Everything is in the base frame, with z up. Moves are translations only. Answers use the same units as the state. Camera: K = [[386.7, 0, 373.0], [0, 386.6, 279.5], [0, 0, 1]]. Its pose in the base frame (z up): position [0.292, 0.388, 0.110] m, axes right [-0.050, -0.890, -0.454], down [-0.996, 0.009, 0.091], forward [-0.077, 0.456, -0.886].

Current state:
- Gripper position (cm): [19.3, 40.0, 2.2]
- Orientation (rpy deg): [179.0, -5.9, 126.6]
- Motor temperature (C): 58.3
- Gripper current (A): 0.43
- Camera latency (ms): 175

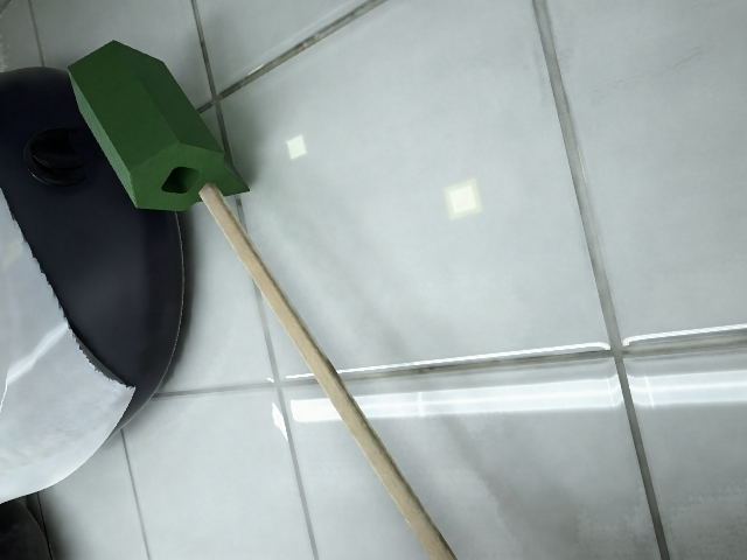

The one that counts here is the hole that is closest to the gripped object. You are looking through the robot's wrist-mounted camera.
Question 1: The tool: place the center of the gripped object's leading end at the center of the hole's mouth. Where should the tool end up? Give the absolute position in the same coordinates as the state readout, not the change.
[19.5, 40.4, 2.8]
